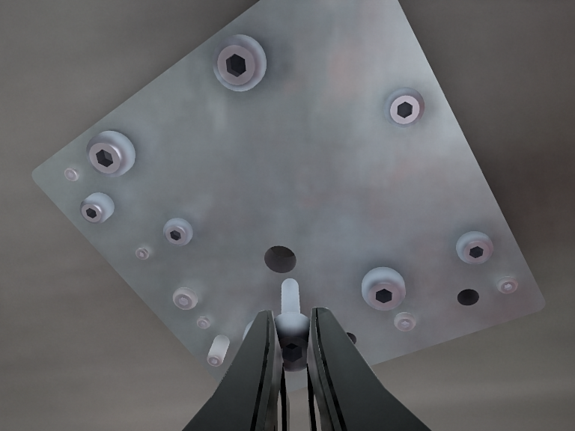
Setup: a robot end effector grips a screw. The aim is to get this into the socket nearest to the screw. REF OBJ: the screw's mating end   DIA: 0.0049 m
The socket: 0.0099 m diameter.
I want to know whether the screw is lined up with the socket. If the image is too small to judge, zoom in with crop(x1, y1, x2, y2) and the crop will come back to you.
crop(210, 180, 400, 370)
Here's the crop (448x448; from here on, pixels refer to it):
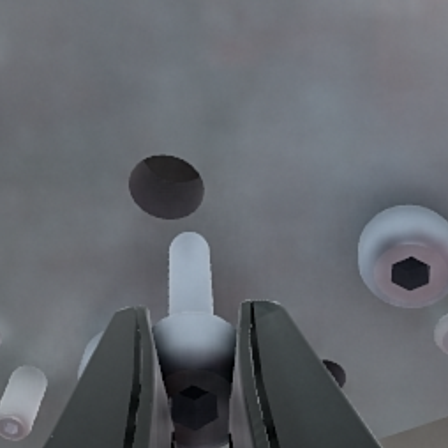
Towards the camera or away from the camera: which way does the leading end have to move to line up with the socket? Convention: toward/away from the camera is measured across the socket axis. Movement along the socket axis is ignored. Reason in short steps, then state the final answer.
Leading end at [189, 247], socket at [166, 187]
Gap along the axis ≈ 8.5 mm
Pushed straight in, it lands at [198, 208]
Its miss has a component of 11.9 px away from the camera
Scale that way ≈ 6.34 px/mm
Offset = 11.9 / 6.34 = 1.9 mm
=> towards
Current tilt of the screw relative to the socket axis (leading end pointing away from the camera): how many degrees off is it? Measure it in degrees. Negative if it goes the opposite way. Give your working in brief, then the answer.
Leading end at [189, 247]
30 mm back along its center line: [193, 398]
If it were straight, that would be at [145, 434]
The difference has a component of 41.3 px towards the camera
At about 7.54 px/mm, that's 41.3 / 7.54 = 5.5 mm
Its back end leans asin(5.5 / 30) = 11° that way, so its leading end points away from the camera
=> +11
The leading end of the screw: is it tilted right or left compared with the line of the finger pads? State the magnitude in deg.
right, 1°
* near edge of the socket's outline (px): [174, 156]
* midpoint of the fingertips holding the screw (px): [192, 360]
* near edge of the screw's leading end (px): [193, 229]
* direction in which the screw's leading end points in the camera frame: [-0.01, -0.32, 0.95]
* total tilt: 13°
